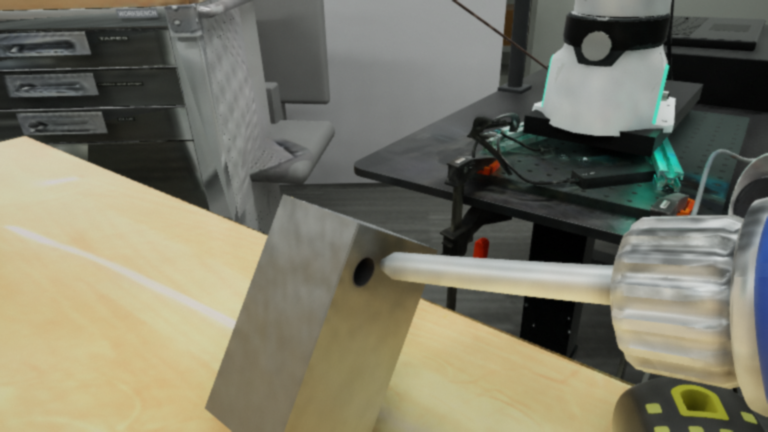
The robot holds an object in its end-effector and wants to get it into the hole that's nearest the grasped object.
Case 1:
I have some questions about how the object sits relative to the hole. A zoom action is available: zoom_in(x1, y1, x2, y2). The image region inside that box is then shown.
zoom_in(350, 190, 510, 350)
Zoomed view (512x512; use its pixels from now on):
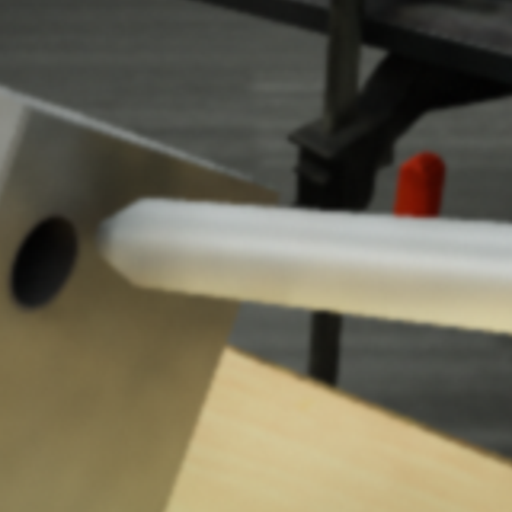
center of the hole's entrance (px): (45, 261)
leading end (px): (110, 238)
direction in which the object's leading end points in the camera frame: [-0.67, 0.01, 0.74]
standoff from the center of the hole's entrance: 3 mm
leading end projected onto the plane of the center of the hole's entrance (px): (77, 224)
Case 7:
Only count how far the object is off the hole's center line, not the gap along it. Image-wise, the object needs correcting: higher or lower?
Lower
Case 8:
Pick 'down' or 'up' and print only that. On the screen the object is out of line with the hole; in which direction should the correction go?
down
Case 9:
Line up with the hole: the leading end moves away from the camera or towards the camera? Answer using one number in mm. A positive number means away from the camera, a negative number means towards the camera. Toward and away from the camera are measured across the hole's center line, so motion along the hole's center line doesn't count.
-2
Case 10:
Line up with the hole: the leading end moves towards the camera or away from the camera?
towards
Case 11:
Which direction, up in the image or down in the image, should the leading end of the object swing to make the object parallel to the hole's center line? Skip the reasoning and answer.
up
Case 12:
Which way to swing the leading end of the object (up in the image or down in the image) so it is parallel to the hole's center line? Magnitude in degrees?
up, 11.3°
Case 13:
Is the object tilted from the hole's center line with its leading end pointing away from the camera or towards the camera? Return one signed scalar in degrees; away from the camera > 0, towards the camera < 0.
16.8
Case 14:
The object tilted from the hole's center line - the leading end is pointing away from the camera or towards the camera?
away
